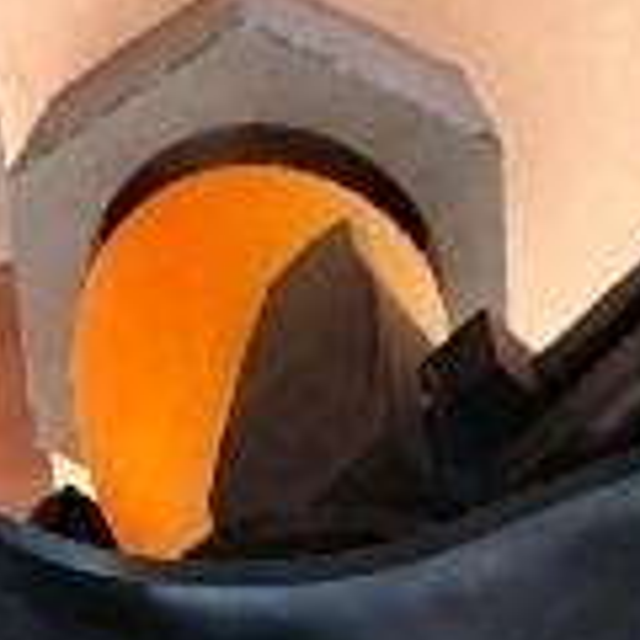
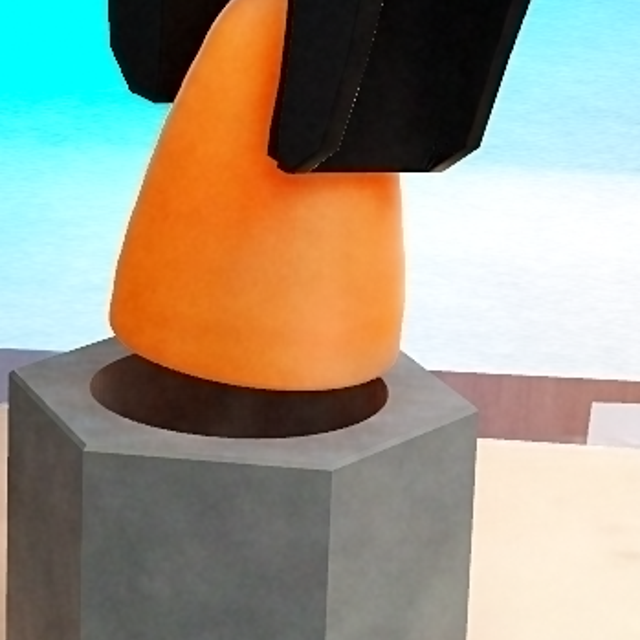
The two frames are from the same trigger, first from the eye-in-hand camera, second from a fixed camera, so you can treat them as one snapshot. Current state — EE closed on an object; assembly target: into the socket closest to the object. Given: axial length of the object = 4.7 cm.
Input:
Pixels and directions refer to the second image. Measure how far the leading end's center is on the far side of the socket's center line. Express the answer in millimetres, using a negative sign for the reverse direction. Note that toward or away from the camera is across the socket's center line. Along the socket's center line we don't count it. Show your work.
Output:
The second image: leading end at (256, 338), socket at (242, 387)
The first image: leading end at (262, 333), socket at (263, 299)
Let g be the gap along the axis, d the offset away from the second image's camera, and s the offset to the right in the second image
s ≈ 1.4 mm
In the second image it looks 6.1 mm out along the axis: 0.95 g + 0.32 d = 6.1
In the first image it looks -0.1 mm across the axis (right is positive): 0.97 d + 0.22 s = -0.1
Solving: g = 6.6 mm, d = -0.4 mm
So: -0.4
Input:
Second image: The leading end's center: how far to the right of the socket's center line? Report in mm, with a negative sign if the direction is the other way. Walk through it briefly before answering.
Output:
Leading end at (256, 338), socket at (242, 387)
Gap along the axis ≈ 6.6 mm
Pushed straight in, it lands at (254, 389)
Its miss has a component of 11.7 px right
Scale that way ≈ 8.11 px/mm
Offset = 11.7 / 8.11 = 1.4 mm
So: 1.4
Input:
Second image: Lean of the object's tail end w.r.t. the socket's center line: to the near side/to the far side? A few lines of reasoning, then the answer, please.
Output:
If it were straight, the object would be seen about 72° from end-on
It's seen about 70° from end-on
Its tail end leans 72 - 70 = 2° to the near side, so its leading end points to the far side
So: near side
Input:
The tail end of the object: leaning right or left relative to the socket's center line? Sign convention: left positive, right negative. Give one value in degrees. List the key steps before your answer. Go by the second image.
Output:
Leading end at (256, 338)
20 mm back along its center line: (276, 185)
If it were straight, that would be at (261, 182)
The difference has a component of 14.8 px right
At about 8.27 px/mm, that's 14.8 / 8.27 = 1.8 mm
Its tail end leans asin(1.8 / 20) = 5° that way, so its leading end points left
So: -5
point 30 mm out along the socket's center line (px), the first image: (263, 400)
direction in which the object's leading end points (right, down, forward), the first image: [0.01, -0.36, 0.93]
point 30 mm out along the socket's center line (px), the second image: (250, 153)
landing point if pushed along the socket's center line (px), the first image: (262, 313)
